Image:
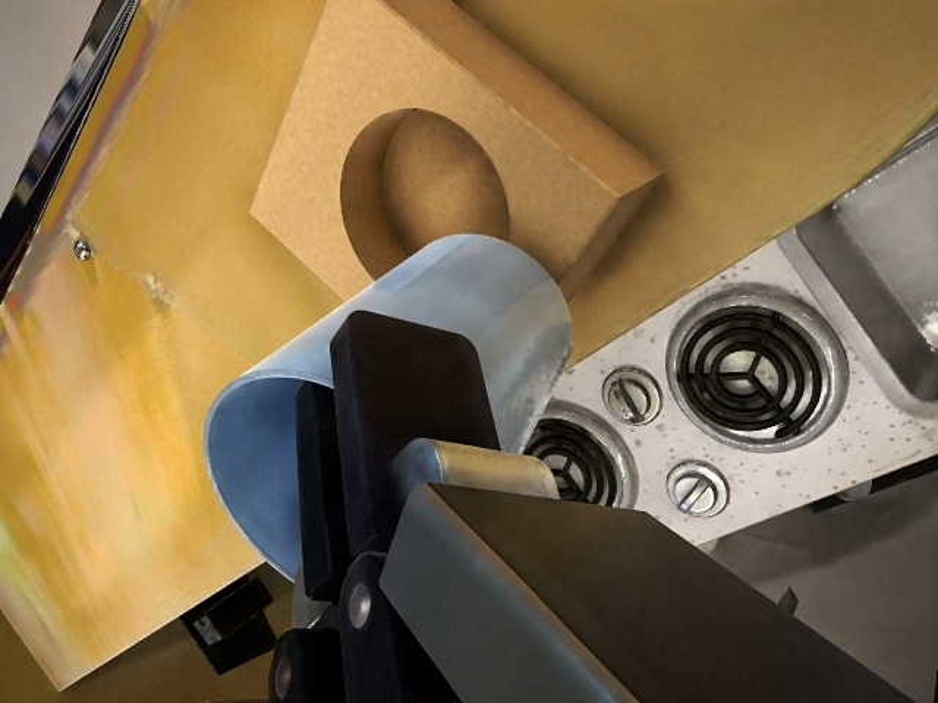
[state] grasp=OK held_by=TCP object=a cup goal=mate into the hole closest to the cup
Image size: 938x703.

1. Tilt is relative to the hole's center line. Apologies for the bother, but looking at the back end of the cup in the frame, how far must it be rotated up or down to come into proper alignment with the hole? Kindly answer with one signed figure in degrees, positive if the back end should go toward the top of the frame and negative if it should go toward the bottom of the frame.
+9°

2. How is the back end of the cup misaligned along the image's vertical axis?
Tilted down

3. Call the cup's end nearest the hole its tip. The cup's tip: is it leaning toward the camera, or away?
away

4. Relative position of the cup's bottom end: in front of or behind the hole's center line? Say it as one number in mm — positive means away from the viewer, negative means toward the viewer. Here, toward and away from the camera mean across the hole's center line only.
-5.6

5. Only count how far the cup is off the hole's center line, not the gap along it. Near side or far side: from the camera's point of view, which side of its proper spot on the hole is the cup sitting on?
Near side
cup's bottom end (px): (484, 320)
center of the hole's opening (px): (420, 214)
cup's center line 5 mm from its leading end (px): (475, 330)
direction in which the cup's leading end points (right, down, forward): [0.40, -0.48, 0.78]
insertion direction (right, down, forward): [0.52, -0.36, 0.77]
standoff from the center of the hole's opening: 4.0 mm
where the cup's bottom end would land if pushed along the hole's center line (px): (493, 314)
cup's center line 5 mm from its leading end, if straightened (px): (472, 327)
